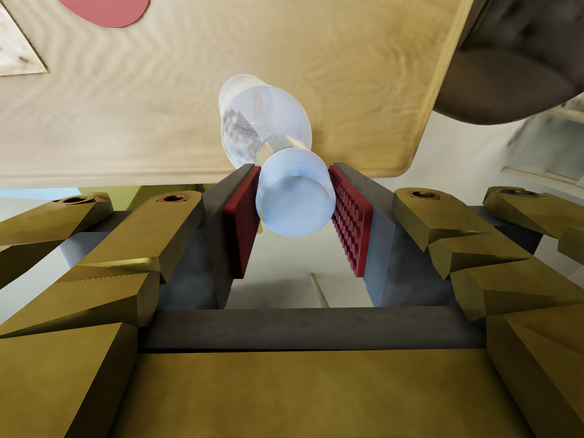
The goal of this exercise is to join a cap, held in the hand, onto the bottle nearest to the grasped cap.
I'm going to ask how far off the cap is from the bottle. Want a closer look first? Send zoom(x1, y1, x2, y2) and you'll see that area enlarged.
zoom(240, 110, 340, 210)
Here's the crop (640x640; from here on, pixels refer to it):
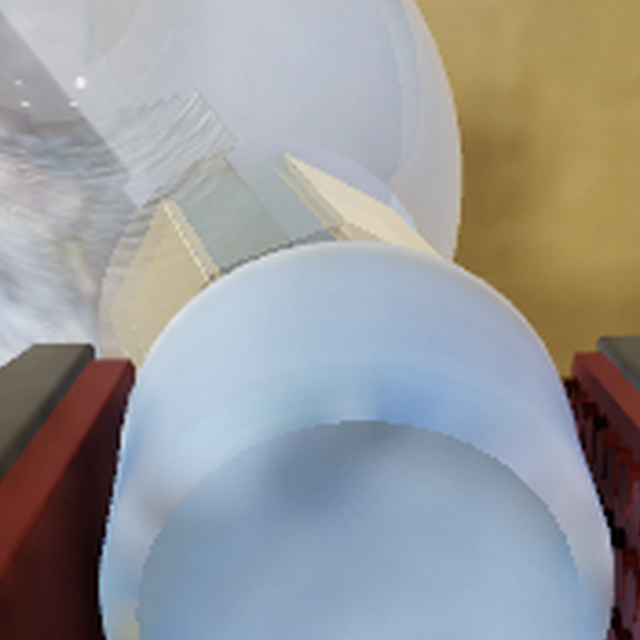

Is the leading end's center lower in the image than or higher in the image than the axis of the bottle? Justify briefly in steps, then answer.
Leading end at (346, 457), bottle at (326, 403)
Gap along the axis ≈ 5.4 mm
Pushed straight on, it lands at (327, 426)
Its miss has a component of 22.9 px down in the image
Scale that way ≈ 12.51 px/mm
Offset = 22.9 / 12.51 = 1.8 mm
Answer: lower

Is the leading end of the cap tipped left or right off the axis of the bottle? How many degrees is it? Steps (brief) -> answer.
Leading end at (346, 457)
20 mm back along its center line: (357, 603)
If it were straight, that would be at (432, 595)
The difference has a component of 72.9 px left
At about 15.89 px/mm, that's 72.9 / 15.89 = 4.6 mm
Its tail end leans asin(4.6 / 20) = 13° that way, so its leading end points right
Answer: 13 degrees right
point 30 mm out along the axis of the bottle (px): (455, 607)
